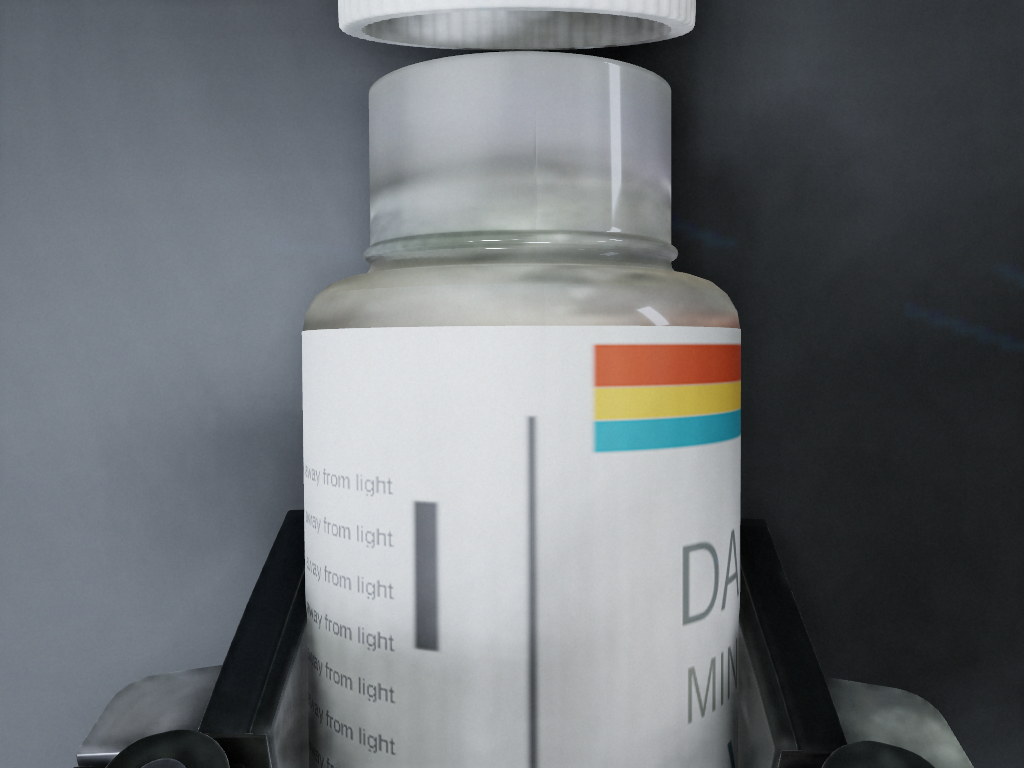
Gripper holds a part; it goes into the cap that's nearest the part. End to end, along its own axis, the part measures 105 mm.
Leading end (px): (519, 99)
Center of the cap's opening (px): (516, 32)
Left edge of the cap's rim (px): (362, 33)
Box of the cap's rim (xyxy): [362, 10, 672, 49]
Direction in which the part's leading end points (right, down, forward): [-0.01, -1.00, -0.04]
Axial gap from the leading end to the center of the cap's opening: 7 mm
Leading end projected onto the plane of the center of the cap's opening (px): (519, 33)
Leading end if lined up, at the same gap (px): (516, 99)

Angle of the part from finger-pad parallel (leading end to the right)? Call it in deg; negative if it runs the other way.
-1

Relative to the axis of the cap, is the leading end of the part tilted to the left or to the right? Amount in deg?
0°

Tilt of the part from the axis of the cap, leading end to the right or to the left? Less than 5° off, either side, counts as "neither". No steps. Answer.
neither

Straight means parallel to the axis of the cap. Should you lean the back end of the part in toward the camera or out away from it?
away
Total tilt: 12°
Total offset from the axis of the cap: 1 mm
